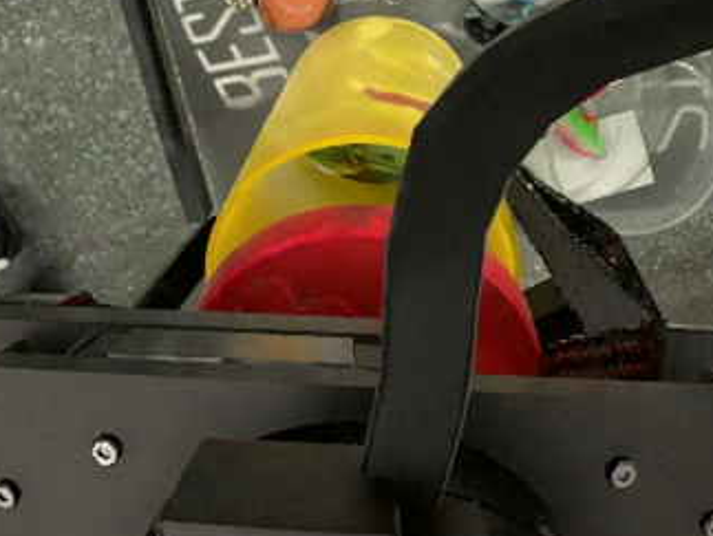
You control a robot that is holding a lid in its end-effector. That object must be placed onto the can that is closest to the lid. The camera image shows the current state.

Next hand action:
Move the lid 1 mm left and 13 mm to the near side. Then guide it straight on.
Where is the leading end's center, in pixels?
[362, 363]
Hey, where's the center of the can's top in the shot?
[363, 287]
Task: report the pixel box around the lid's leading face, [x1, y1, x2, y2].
[191, 204, 534, 481]
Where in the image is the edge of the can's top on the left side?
[204, 279]
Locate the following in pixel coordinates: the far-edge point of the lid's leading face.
[355, 481]
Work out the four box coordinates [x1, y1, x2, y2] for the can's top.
[205, 135, 522, 407]
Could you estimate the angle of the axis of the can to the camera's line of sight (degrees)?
32°
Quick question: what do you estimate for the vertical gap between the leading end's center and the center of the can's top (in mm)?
15 mm
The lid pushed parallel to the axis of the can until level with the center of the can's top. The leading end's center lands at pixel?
[364, 329]
